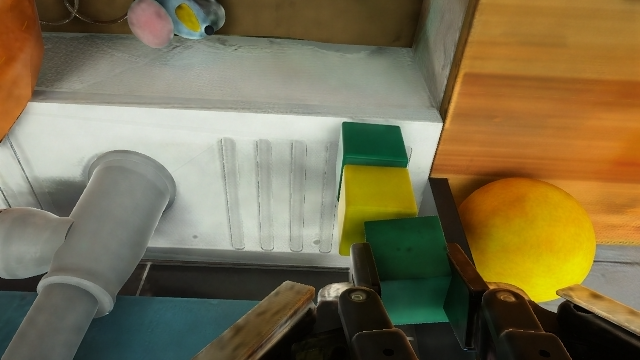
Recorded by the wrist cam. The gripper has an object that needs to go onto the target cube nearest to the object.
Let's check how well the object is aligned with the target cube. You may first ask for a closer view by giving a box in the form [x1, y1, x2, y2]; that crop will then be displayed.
[340, 130, 570, 360]
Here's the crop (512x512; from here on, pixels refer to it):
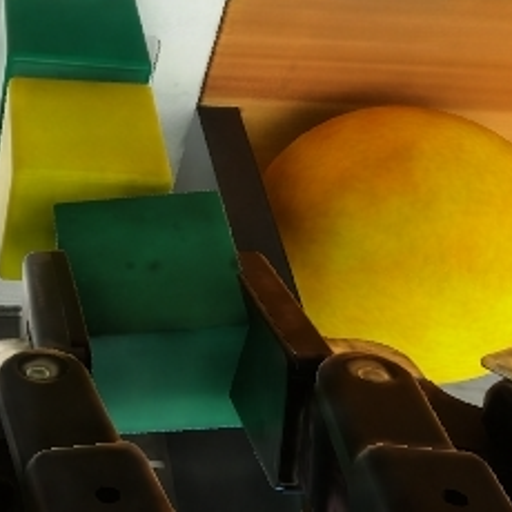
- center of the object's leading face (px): (136, 249)
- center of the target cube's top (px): (81, 236)
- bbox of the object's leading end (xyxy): [52, 187, 218, 304]
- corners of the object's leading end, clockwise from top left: (52, 201), (218, 187), (212, 293), (62, 304)
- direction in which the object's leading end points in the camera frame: [0.01, -0.65, 0.76]
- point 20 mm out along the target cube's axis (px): (92, 324)
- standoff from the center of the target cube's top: 1.7 mm
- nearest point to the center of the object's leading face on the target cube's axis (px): (82, 243)
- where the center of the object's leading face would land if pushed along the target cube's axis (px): (134, 242)

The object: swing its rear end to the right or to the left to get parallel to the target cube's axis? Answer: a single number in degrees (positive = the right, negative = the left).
0.0

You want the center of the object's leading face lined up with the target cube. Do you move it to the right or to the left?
left

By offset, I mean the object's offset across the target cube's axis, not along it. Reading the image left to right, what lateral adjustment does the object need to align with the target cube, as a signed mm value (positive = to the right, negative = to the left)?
-9.6 mm

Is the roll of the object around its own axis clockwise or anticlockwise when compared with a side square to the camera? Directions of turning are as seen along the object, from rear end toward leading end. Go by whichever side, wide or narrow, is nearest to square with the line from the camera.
clockwise

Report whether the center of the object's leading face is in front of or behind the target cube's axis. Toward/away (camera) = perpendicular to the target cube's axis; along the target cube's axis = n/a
behind

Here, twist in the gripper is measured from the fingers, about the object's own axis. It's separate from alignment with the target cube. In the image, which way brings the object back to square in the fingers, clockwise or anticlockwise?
clockwise

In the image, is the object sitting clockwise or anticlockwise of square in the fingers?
anticlockwise

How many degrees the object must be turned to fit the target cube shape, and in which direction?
11.3° clockwise

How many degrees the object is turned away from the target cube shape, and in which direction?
11.3° counterclockwise
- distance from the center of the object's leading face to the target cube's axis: 10.3 mm
